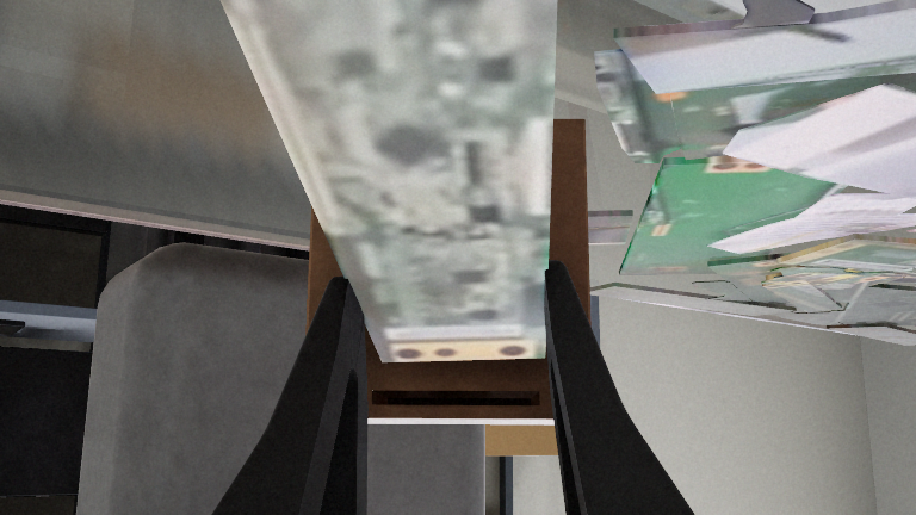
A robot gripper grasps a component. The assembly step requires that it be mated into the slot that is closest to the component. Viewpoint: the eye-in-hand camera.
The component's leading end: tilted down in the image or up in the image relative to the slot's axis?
Down

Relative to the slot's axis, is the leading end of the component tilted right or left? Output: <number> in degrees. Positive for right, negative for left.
+3

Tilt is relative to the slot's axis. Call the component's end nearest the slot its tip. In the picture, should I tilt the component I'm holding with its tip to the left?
Yes

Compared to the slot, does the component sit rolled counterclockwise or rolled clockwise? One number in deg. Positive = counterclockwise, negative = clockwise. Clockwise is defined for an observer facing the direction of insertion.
+1

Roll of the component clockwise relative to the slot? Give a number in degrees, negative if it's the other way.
-1

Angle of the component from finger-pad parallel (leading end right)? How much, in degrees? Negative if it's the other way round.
0

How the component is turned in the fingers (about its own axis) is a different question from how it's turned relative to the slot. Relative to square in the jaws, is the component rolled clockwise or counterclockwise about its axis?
Clockwise

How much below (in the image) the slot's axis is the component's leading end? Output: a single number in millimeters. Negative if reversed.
-8.5

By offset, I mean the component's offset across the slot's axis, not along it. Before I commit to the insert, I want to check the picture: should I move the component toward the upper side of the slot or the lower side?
Move it toward the lower side in the picture.
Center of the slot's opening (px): x=455, y=397
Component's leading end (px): x=463, y=356
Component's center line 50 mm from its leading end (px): x=439, y=238
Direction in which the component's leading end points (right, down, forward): [0.08, 0.47, 0.88]
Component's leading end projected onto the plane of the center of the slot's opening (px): x=463, y=357
